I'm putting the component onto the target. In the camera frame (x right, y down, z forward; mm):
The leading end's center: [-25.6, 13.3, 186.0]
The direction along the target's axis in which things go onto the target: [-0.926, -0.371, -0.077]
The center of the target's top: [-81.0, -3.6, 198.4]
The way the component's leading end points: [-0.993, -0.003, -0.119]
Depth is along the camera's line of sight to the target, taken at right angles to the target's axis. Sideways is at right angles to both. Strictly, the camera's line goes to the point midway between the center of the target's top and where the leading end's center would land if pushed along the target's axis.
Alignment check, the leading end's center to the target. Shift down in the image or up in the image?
Down

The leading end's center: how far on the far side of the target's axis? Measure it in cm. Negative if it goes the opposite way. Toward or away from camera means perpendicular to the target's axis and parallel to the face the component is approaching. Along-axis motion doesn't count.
-1.7

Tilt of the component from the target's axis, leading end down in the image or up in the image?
Down

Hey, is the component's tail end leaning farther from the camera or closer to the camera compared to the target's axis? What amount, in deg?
0°
